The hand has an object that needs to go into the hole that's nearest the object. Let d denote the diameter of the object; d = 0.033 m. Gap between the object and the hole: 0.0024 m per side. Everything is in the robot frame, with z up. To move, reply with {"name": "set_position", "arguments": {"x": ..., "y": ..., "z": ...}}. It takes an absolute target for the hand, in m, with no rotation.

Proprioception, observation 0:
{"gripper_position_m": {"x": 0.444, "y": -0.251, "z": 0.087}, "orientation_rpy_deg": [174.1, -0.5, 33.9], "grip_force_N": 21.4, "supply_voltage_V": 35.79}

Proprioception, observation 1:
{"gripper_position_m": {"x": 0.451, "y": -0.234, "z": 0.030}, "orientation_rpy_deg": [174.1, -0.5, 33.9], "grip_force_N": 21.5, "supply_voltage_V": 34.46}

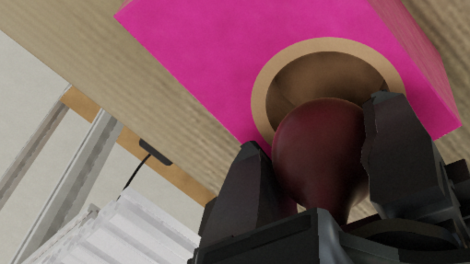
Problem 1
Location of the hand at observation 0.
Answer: {"x": 0.444, "y": -0.251, "z": 0.087}
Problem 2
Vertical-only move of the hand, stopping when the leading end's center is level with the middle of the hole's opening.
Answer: {"name": "set_position", "arguments": {"x": 0.451, "y": -0.234, "z": 0.027}}
